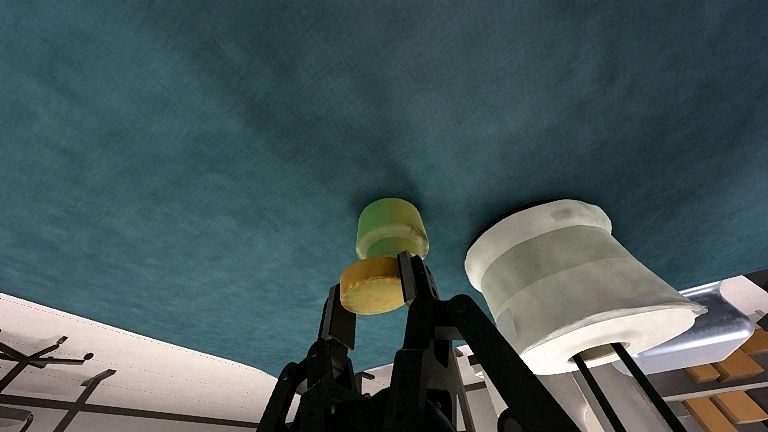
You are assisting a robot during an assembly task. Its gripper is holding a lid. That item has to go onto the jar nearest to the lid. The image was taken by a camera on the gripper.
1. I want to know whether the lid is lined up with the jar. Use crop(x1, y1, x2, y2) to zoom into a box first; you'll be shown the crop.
crop(290, 180, 460, 350)
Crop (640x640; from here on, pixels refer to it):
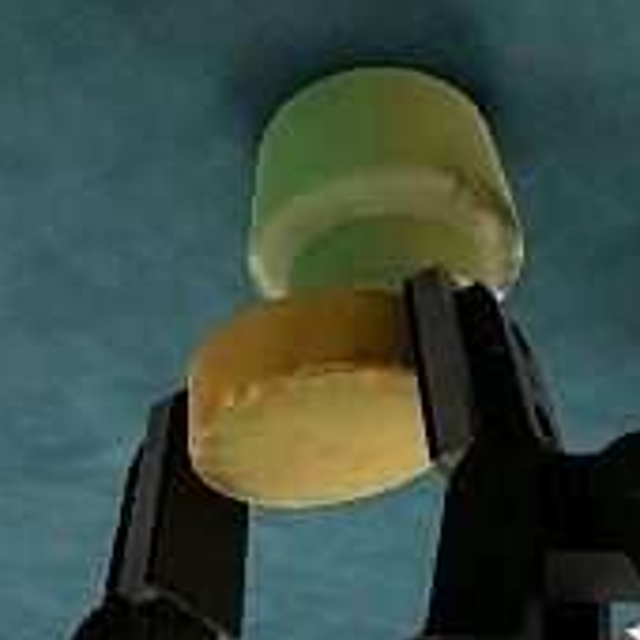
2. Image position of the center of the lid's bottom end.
(321, 367)
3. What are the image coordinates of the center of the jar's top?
(393, 336)
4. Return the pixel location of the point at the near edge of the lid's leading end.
(312, 289)
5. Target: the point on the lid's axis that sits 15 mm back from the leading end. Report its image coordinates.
(333, 445)
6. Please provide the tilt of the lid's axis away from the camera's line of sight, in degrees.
58.9°
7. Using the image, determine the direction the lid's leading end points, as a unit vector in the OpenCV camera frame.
[-0.16, -0.68, 0.71]
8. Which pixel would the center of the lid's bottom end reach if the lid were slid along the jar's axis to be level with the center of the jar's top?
(319, 315)
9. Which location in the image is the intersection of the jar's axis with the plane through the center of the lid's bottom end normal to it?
(398, 387)
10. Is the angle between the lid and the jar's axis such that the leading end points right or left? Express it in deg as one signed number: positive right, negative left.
-6.4
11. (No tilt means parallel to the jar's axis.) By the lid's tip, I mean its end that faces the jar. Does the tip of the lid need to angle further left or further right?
Further right
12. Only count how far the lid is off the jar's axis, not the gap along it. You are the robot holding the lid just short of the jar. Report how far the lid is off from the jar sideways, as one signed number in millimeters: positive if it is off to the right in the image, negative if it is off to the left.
-13.9 mm
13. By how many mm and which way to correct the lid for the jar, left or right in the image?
13.9 mm right
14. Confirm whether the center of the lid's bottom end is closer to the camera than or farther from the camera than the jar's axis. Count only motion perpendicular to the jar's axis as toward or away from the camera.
Closer
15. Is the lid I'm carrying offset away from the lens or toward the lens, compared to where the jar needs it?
It's offset toward the lens.
